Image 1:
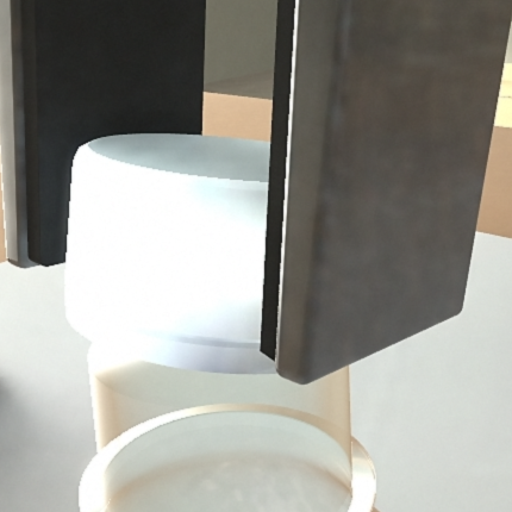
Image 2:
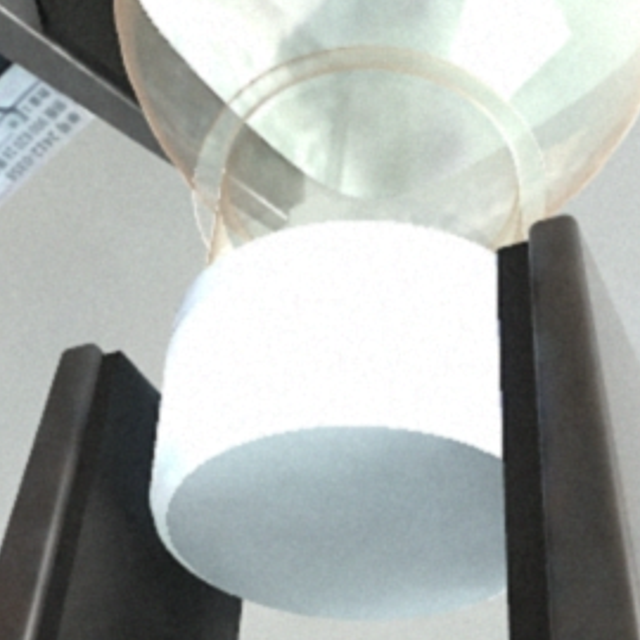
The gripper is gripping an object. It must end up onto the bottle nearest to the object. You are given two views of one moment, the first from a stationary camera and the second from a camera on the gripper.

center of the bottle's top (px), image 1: (217, 342)
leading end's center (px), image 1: (215, 317)
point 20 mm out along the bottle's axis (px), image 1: (207, 190)
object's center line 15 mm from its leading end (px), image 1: (226, 200)
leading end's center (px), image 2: (363, 347)
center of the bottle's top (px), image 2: (362, 323)
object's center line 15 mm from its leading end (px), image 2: (360, 479)
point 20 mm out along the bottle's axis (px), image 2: (353, 474)
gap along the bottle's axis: 3.5 mm
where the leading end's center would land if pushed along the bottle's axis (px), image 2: (364, 324)
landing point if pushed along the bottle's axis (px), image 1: (217, 342)
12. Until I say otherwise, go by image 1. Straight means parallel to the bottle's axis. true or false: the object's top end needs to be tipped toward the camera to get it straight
true
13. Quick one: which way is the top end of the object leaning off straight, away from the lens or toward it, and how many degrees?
Away from the lens, 5°
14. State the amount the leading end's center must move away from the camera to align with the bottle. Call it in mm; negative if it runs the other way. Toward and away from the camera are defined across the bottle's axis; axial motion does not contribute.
-0.2
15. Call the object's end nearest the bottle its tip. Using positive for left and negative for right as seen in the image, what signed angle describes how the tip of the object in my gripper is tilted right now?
9°
